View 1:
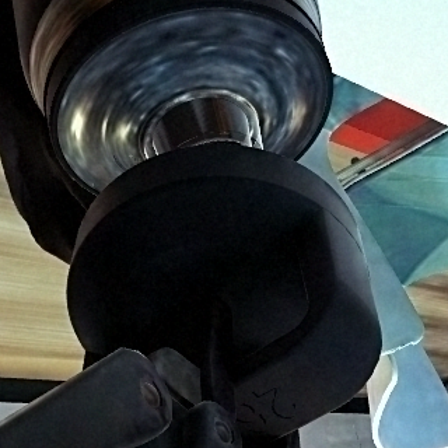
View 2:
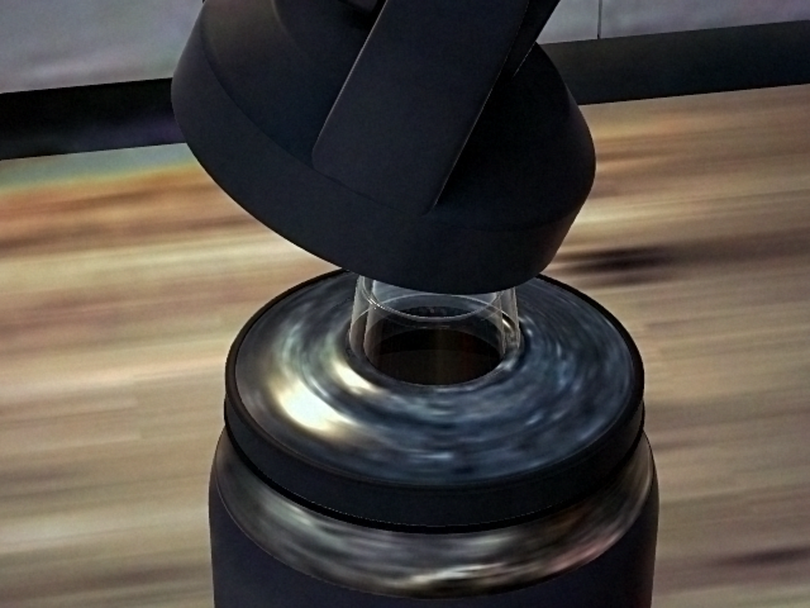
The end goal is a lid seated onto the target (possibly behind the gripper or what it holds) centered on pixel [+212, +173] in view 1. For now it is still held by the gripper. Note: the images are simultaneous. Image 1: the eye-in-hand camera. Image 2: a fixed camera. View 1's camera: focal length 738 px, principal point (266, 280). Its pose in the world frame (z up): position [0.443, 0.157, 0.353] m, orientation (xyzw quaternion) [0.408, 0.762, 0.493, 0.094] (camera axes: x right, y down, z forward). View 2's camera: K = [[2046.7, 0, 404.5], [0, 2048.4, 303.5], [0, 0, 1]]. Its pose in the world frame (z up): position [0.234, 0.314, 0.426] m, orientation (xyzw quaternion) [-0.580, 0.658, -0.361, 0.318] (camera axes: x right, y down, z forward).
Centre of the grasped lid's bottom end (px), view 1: (220, 271)
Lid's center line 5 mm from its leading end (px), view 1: (220, 283)
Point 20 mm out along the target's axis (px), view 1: (230, 235)
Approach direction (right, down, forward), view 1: [-0.26, -0.83, 0.50]
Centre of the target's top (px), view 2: (435, 280)
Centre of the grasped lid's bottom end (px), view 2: (370, 153)
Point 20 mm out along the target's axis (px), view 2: (436, 182)
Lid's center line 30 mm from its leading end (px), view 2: (437, 17)
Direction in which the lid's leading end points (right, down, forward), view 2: [-0.39, 0.73, 0.56]
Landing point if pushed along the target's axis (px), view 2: (371, 240)
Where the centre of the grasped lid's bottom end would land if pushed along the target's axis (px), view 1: (205, 217)
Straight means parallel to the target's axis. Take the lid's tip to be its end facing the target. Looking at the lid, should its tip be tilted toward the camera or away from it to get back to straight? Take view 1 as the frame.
toward
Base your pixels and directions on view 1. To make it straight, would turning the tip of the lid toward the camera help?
Yes
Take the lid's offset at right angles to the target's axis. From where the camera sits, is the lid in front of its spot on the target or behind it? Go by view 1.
behind
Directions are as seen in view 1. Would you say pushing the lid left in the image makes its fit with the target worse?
Yes
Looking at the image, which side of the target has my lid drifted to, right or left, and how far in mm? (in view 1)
Left, 4.9 mm
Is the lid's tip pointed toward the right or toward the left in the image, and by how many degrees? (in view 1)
Toward the right, 8.9°
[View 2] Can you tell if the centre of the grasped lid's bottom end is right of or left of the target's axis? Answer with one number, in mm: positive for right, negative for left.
-11.6
